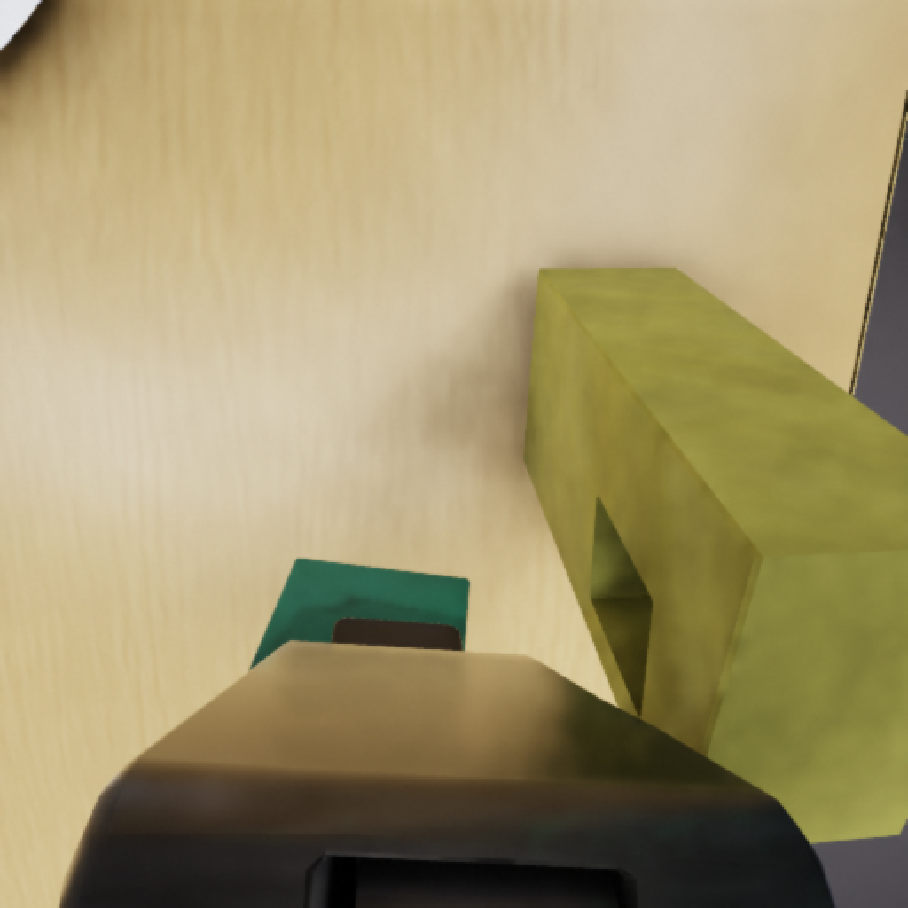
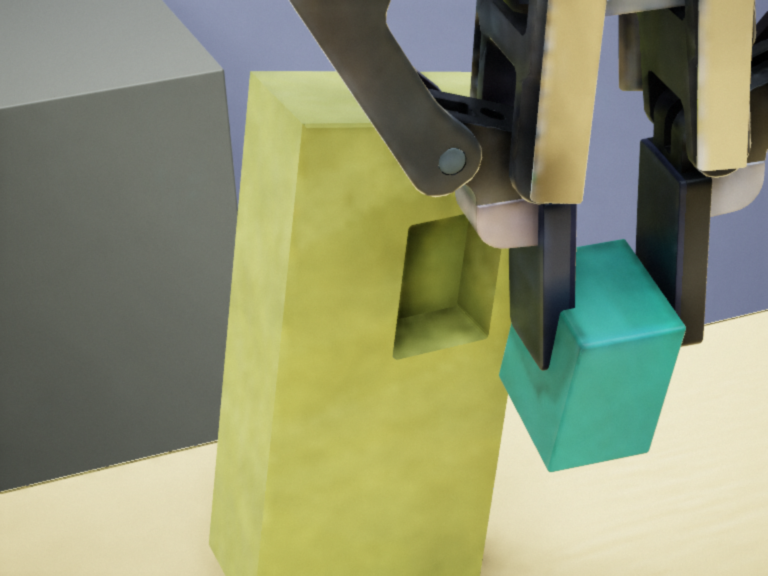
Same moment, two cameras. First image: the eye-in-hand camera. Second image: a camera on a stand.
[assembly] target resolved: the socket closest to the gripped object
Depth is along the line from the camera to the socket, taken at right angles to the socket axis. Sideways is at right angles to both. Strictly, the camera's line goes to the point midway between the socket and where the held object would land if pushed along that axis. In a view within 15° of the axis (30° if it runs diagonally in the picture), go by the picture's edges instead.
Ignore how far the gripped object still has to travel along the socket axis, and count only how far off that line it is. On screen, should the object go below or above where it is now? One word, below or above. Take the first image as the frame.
above
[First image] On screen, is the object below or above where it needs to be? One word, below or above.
below
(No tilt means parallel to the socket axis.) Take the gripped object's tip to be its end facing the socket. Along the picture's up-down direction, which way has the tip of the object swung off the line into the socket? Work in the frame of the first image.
Downward
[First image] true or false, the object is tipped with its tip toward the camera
true
